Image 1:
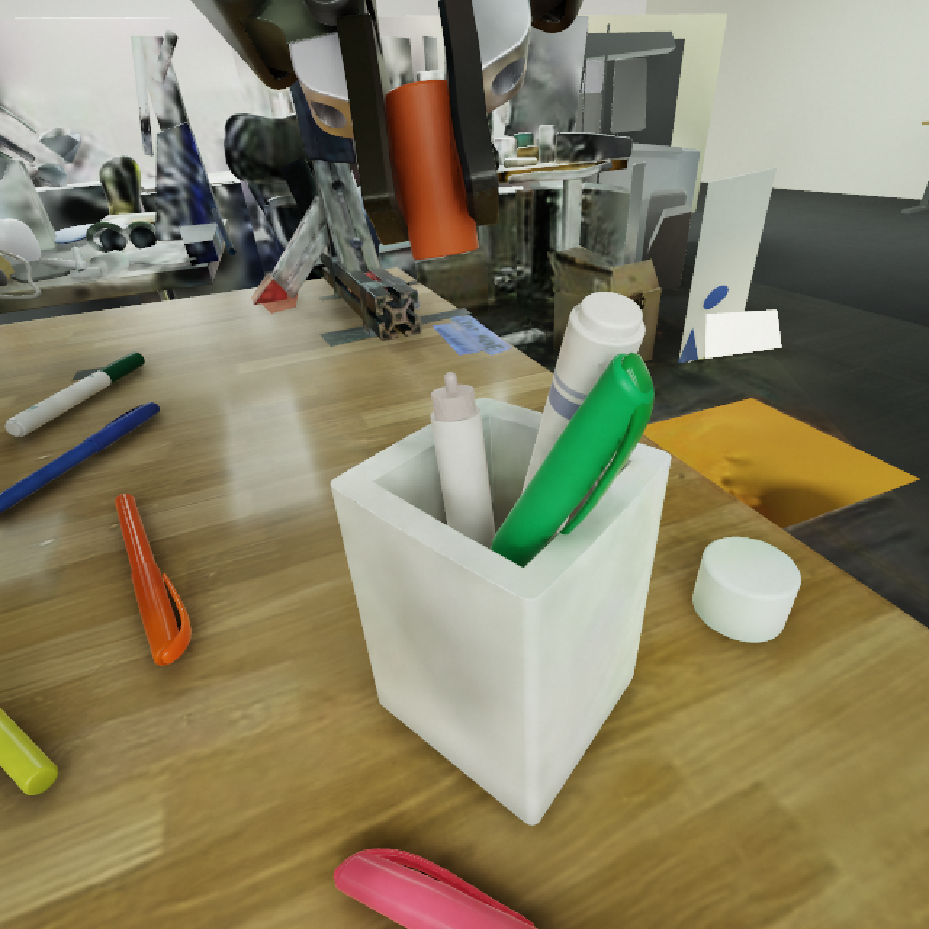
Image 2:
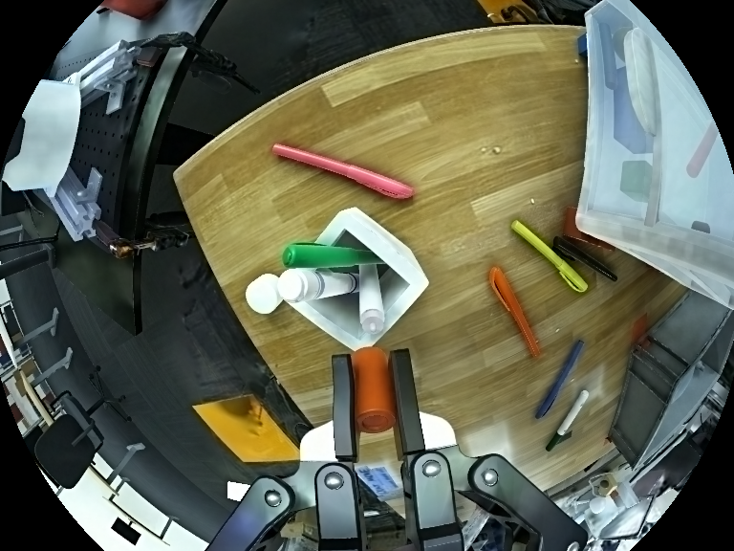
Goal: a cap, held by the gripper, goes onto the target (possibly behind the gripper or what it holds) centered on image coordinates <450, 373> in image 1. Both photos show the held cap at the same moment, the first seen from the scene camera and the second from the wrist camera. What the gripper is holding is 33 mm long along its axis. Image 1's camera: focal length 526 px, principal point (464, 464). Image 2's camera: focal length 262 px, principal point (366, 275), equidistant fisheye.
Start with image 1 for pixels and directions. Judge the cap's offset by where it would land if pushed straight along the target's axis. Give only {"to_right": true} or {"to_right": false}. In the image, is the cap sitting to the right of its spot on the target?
{"to_right": true}
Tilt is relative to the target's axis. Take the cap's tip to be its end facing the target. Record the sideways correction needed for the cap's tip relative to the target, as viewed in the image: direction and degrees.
Left, 5.3°
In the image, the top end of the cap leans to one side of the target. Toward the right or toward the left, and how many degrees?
Toward the left, 5.3°
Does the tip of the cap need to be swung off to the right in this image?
No.
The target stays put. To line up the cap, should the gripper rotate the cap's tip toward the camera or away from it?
Rotate the tip 7.2° away from the camera.
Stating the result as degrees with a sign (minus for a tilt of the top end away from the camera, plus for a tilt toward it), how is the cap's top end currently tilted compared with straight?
-7.2°
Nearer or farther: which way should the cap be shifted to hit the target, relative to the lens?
Farther
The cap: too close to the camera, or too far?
Too close
